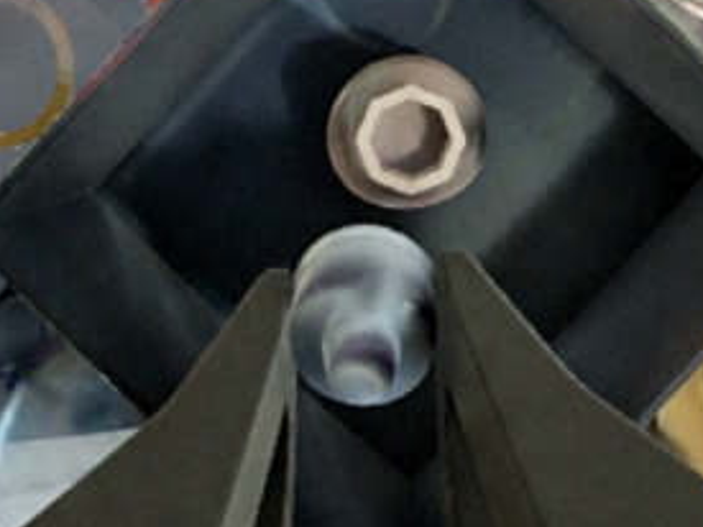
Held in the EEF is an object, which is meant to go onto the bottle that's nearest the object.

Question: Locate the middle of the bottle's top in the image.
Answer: (410,140)

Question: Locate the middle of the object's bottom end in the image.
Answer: (367,294)

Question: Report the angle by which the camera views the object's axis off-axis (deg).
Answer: 22 degrees

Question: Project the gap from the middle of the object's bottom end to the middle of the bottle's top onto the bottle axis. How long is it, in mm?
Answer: Can't tell exactly when looking along the axis: about 4 to 17 mm. A side view would settle it.

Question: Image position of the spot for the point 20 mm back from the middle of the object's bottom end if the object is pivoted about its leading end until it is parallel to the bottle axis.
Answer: (360,338)

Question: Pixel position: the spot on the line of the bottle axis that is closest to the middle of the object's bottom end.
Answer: (411,143)

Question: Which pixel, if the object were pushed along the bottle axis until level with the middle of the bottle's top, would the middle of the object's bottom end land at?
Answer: (368,284)

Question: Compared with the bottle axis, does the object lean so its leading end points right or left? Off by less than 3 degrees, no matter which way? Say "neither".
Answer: neither

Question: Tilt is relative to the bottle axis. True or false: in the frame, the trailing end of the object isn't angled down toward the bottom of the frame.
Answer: False

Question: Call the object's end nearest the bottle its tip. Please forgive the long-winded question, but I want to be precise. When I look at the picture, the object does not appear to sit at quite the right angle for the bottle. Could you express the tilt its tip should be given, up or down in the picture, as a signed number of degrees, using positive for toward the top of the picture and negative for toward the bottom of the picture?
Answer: -10°

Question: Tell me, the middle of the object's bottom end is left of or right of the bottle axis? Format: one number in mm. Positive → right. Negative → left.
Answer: -4.9

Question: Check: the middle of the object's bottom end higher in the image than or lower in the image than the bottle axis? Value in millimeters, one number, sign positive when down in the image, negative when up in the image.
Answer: +17.2

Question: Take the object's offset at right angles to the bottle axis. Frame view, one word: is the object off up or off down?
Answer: down
